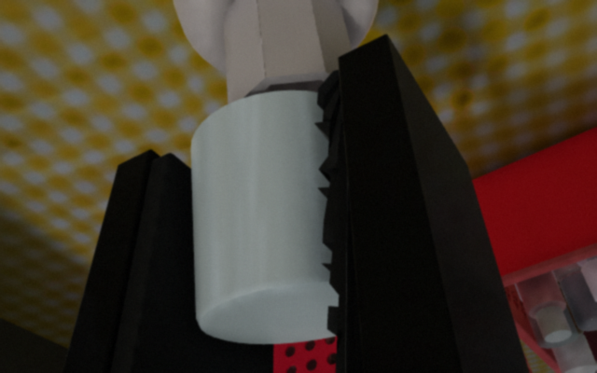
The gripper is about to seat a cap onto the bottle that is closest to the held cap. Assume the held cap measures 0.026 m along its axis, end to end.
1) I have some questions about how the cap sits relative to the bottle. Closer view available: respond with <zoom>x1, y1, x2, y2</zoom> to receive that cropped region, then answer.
<zoom>80, 20, 430, 370</zoom>
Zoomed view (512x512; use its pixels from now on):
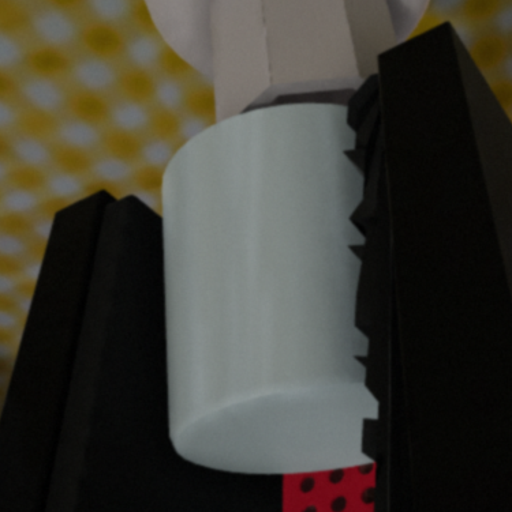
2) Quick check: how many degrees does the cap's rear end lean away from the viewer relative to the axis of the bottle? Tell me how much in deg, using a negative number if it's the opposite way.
8
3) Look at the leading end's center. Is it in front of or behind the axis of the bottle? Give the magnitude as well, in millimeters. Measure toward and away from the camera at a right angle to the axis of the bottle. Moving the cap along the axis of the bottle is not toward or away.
1.8 mm behind
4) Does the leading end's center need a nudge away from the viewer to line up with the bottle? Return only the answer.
No
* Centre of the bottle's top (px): (317, 152)
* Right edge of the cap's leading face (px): (421, 165)
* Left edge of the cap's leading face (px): (164, 198)
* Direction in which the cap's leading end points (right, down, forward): [-0.12, -0.87, 0.48]
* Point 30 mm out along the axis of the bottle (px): (358, 433)
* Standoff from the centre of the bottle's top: 1.9 mm
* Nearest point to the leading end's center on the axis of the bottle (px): (319, 166)
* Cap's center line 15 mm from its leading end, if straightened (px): (308, 308)
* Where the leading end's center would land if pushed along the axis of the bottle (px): (291, 167)
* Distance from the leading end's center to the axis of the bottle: 3.3 mm
